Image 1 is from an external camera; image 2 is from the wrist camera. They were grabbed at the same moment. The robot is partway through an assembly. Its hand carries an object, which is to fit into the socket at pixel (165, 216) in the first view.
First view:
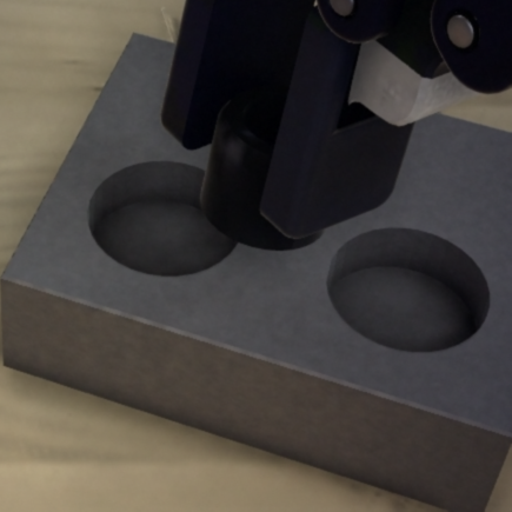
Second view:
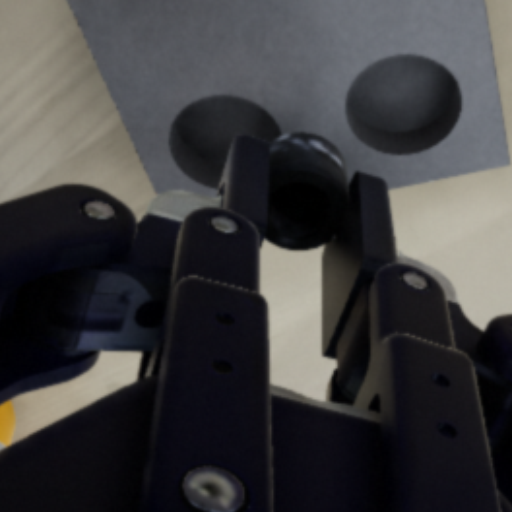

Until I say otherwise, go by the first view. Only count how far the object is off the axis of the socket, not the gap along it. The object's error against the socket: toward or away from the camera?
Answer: Toward
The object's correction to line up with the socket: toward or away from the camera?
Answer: Away
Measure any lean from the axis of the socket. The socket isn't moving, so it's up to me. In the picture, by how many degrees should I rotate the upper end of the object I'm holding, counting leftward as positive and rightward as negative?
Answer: 5°
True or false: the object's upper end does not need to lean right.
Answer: true
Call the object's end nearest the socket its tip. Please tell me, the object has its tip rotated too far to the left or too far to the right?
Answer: Too far to the left.
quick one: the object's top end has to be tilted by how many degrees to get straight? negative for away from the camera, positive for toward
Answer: +8°
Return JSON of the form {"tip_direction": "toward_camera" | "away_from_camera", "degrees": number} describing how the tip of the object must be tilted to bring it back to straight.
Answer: {"tip_direction": "away_from_camera", "degrees": 8}
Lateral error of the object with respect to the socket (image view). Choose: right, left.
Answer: Right
